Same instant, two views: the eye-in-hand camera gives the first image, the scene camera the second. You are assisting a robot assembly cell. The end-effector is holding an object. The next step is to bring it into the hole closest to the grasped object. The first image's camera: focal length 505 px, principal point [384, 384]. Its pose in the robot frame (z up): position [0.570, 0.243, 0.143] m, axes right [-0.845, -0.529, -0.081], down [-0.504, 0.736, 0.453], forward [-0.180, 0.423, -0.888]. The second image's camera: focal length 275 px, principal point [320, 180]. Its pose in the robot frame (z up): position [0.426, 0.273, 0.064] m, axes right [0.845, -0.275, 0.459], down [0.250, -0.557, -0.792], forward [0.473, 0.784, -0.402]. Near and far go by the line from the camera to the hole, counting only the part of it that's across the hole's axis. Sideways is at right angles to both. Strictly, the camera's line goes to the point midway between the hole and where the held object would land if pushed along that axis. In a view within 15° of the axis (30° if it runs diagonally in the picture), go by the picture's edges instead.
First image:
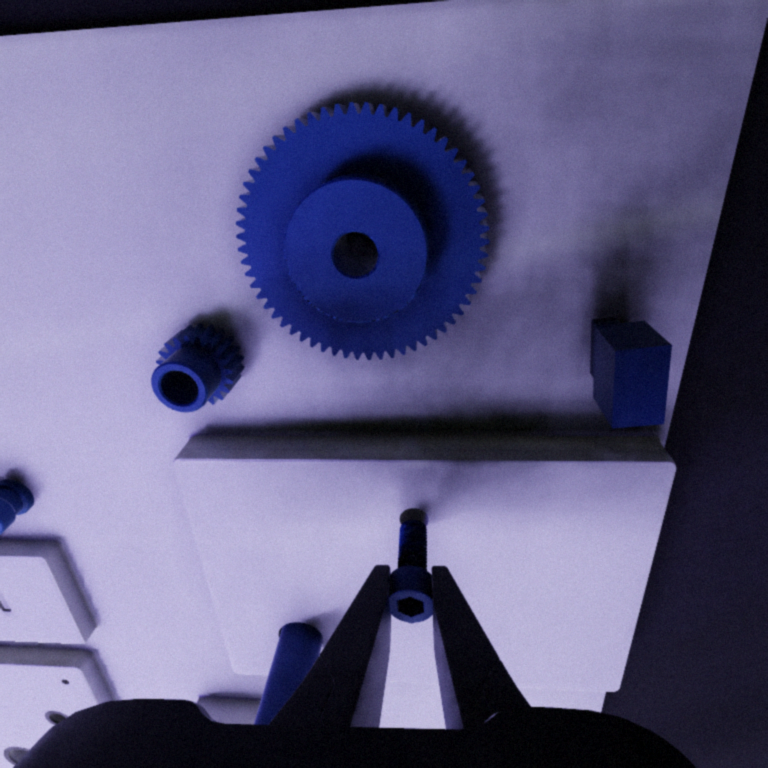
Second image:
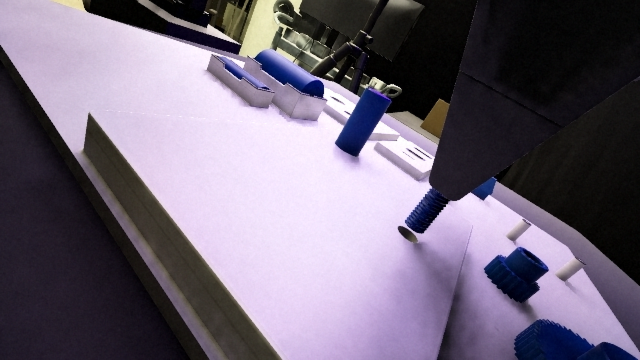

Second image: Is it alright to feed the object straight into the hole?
Yes. It's lined up and straight, so slide it straight in.
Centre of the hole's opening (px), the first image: [414, 519]
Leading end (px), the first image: [413, 528]
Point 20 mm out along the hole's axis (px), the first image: [412, 569]
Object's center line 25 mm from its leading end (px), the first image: [410, 595]
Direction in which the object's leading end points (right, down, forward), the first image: [0.08, -0.46, 0.89]
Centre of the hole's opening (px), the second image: [407, 234]
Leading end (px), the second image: [413, 226]
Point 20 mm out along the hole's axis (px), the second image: [440, 194]
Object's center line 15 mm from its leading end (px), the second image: [438, 196]
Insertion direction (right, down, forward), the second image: [-0.46, 0.79, 0.40]
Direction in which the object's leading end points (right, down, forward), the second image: [-0.45, 0.80, 0.40]
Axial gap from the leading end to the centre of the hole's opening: 3.9 mm
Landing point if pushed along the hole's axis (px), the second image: [408, 233]
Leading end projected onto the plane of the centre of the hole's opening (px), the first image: [413, 519]
